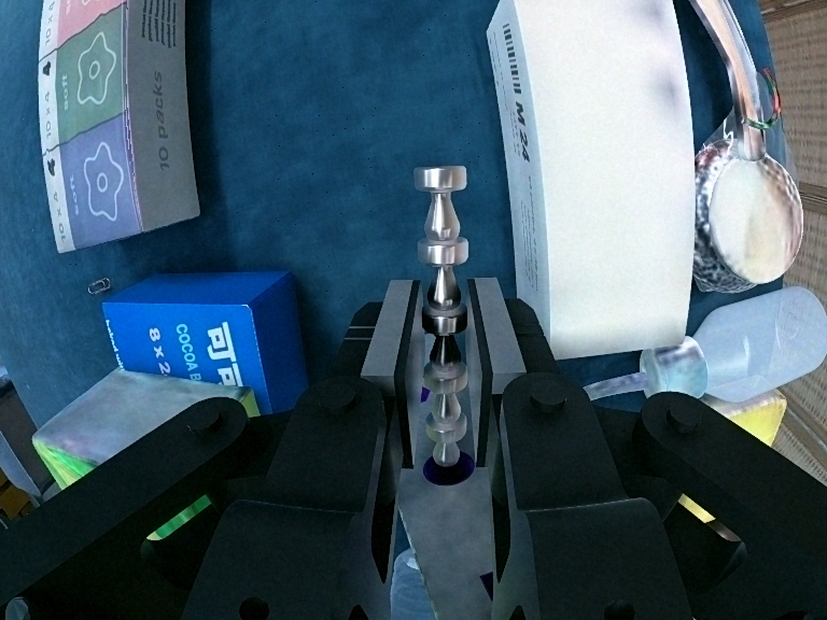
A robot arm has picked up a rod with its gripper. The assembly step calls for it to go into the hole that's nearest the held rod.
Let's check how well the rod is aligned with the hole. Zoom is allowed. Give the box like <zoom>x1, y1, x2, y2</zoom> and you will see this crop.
<zoom>350, 300, 570, 520</zoom>
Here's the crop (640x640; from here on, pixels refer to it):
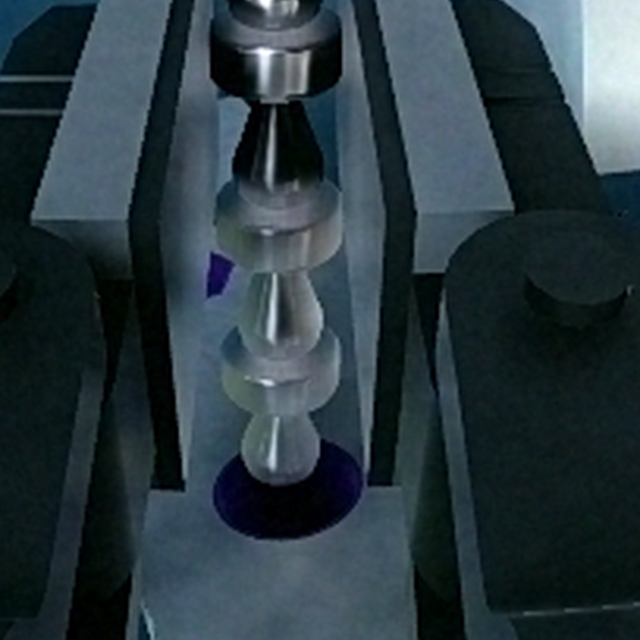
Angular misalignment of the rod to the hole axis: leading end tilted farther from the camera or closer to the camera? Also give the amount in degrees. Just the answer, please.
1° farther
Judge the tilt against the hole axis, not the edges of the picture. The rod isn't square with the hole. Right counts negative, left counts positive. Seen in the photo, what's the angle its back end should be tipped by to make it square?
6°
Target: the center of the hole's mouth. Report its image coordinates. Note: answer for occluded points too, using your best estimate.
(287, 486)
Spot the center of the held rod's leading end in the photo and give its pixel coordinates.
(280, 466)
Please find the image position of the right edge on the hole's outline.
(356, 474)
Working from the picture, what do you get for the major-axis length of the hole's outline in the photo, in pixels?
139
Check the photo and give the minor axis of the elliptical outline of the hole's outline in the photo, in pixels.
94
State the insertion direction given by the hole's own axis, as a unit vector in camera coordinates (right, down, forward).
[0.16, 0.92, 0.35]
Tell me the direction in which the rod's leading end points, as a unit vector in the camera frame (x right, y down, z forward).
[0.05, 0.93, 0.36]
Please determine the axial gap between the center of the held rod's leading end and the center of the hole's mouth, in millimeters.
2.3
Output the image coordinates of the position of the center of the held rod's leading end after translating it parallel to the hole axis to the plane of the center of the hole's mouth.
(283, 483)
